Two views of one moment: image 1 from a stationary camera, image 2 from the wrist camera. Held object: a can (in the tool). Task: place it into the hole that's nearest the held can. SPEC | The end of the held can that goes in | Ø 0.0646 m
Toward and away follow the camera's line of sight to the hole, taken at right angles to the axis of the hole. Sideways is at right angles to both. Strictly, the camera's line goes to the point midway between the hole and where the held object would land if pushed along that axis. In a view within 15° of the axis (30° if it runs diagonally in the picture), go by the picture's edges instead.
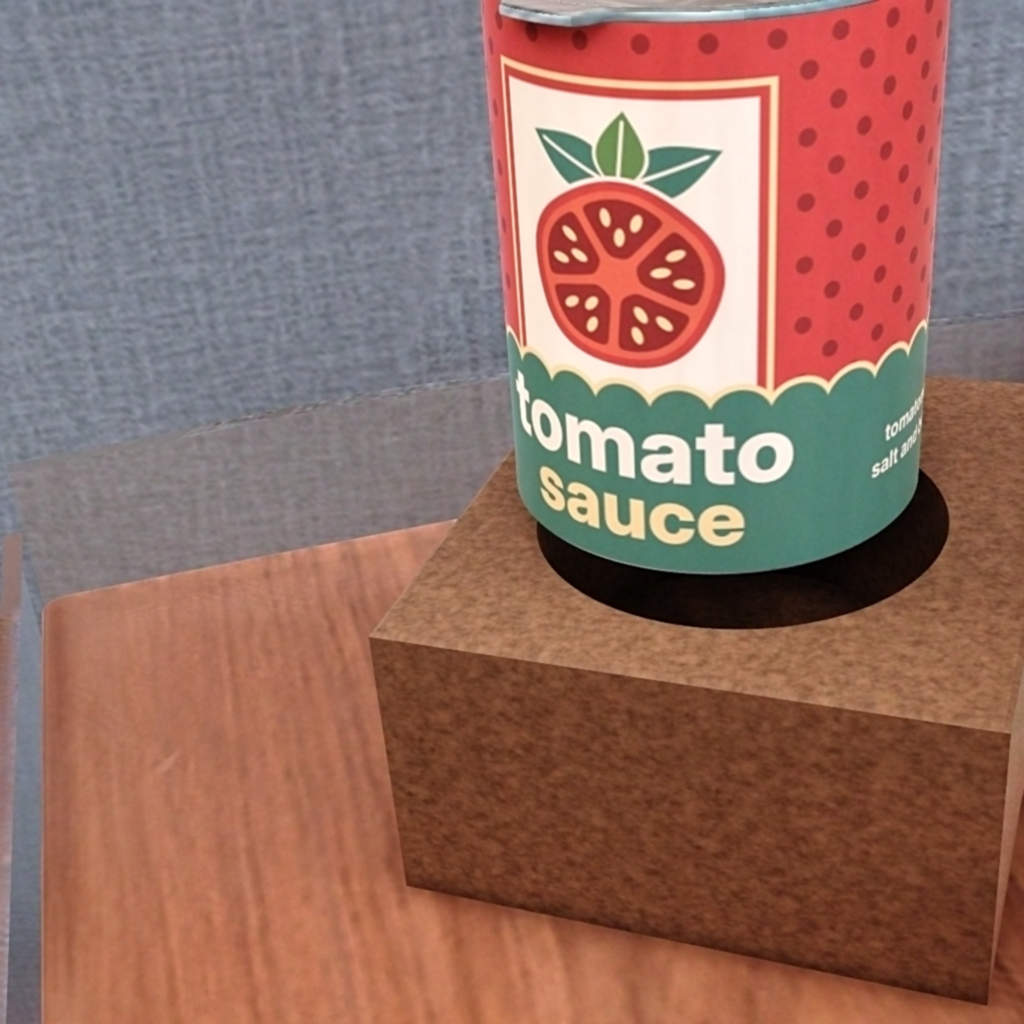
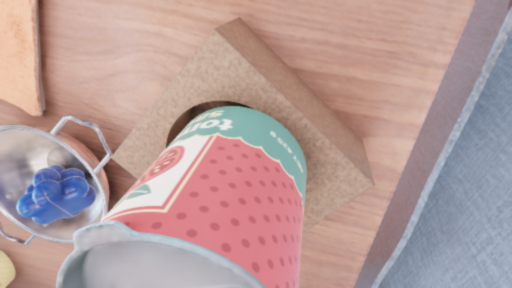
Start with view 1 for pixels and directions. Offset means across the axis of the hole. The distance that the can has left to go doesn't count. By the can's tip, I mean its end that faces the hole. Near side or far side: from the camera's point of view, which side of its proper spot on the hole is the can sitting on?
Far side

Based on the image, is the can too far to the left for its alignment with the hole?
Yes
